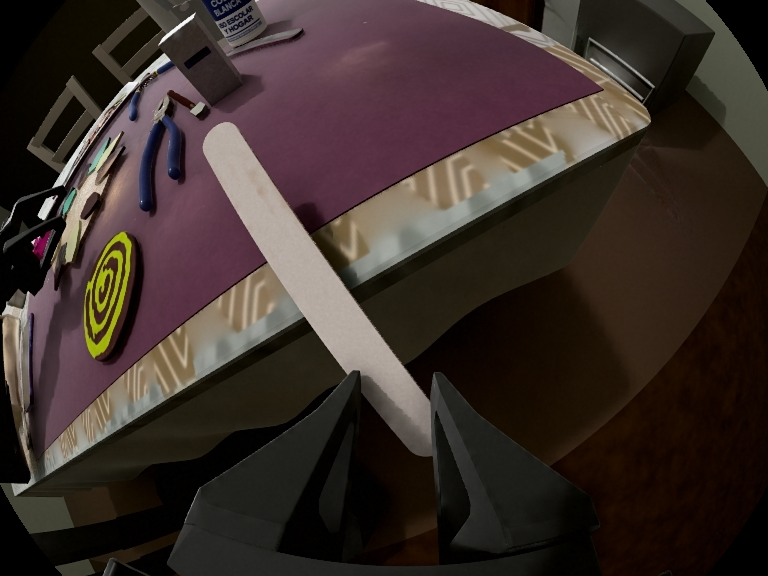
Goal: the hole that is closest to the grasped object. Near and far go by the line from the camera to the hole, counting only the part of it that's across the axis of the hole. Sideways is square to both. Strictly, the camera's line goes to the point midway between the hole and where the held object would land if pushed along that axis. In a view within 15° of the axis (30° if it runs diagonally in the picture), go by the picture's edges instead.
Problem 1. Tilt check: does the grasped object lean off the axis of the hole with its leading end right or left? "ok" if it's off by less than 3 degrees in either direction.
Left
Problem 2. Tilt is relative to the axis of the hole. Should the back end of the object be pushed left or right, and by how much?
Left, 18.2°
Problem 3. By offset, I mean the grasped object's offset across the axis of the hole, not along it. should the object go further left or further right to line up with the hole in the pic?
further left
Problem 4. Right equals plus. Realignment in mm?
-12.4 mm
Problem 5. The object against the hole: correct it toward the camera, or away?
away
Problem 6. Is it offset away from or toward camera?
Toward
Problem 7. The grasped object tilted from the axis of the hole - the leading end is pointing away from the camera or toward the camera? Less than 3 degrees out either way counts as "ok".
Toward
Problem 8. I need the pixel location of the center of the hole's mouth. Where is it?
(197, 57)
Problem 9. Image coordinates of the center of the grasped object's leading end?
(214, 129)
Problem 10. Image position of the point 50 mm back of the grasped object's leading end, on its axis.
(259, 204)
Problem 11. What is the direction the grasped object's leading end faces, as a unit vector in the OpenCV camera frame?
[-0.58, -0.81, -0.01]
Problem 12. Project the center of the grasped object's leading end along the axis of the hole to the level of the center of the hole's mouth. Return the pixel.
(211, 48)
